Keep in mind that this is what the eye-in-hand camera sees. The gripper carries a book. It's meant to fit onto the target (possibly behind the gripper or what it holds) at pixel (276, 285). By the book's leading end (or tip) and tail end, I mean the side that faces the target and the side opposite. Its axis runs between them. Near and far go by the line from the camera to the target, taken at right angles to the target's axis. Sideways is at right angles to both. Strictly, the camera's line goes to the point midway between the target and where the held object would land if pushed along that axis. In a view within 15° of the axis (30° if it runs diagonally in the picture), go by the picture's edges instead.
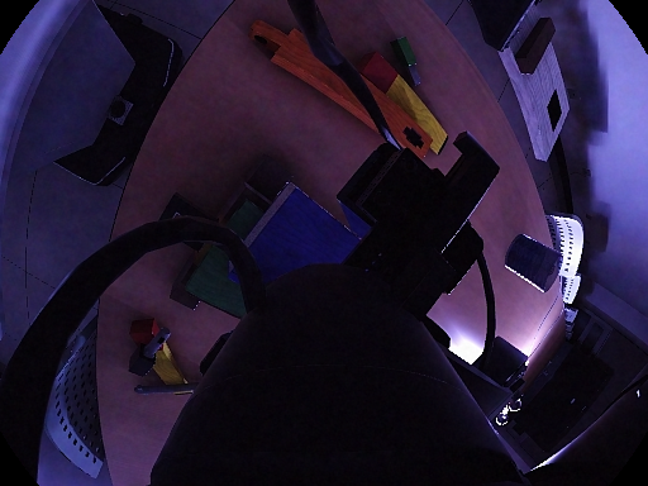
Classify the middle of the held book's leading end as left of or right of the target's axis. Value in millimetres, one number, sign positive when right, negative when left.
+33
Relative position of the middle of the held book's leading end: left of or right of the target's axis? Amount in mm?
Right, 33 mm
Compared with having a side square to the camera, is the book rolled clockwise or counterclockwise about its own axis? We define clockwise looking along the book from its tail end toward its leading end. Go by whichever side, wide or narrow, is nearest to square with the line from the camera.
Counterclockwise
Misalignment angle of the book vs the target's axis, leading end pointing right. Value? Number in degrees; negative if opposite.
+2
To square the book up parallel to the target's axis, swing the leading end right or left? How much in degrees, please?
Left, 2°
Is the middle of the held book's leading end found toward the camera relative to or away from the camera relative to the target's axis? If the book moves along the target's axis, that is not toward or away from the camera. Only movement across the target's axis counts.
Toward
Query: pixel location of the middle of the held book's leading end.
(317, 264)
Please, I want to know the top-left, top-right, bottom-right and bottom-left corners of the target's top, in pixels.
(246, 199), (358, 278), (300, 342), (183, 290)
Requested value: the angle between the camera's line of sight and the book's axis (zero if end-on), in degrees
34°
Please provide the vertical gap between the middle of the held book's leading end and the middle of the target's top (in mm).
12 mm
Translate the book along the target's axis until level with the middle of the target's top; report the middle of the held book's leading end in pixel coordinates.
(312, 256)
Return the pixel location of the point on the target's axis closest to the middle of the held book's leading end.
(280, 294)
